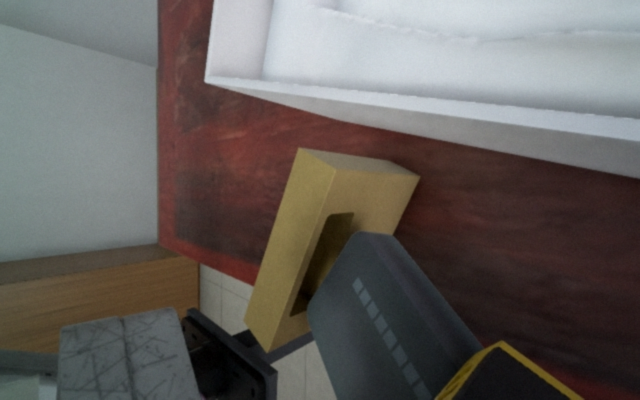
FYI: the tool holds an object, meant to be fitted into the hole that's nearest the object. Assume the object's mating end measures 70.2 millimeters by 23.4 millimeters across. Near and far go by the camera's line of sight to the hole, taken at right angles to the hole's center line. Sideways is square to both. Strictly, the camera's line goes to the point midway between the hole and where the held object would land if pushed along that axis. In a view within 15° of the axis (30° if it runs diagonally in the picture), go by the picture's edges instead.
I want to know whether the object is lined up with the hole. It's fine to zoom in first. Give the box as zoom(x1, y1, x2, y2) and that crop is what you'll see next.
zoom(220, 80, 540, 400)
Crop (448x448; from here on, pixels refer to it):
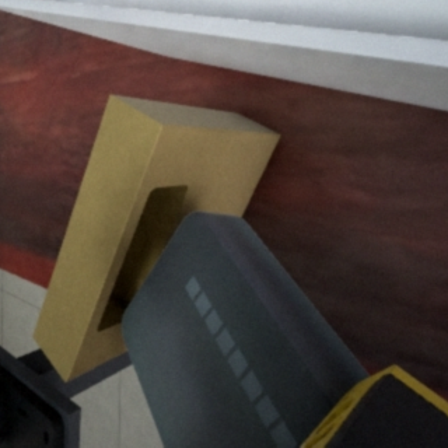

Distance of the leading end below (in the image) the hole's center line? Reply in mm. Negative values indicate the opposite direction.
-6.0

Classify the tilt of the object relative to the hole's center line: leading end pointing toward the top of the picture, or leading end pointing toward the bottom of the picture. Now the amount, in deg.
18 deg up

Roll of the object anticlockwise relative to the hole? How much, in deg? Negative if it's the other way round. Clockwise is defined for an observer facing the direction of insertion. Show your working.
Across its leading end, its midline runs from [140, 315] to [209, 211]
Matched to the hole, that would run from [141, 315] to [209, 211]
So it's rolled about 1° clockwise
Answer: -1

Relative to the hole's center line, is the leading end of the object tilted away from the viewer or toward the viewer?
away

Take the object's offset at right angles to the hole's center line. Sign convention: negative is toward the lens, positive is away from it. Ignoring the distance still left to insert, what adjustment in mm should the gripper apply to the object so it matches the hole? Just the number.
-4.3

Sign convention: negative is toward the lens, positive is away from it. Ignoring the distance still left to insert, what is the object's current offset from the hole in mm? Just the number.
4.3

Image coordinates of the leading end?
[172, 267]

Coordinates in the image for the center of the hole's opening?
[141, 260]

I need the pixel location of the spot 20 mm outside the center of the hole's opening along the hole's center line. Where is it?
[176, 290]

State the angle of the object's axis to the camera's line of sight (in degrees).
58

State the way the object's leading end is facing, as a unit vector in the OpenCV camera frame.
[-0.36, -0.59, 0.72]

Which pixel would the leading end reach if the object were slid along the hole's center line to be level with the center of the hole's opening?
[154, 252]

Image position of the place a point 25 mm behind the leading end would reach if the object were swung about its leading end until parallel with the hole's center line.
[219, 307]
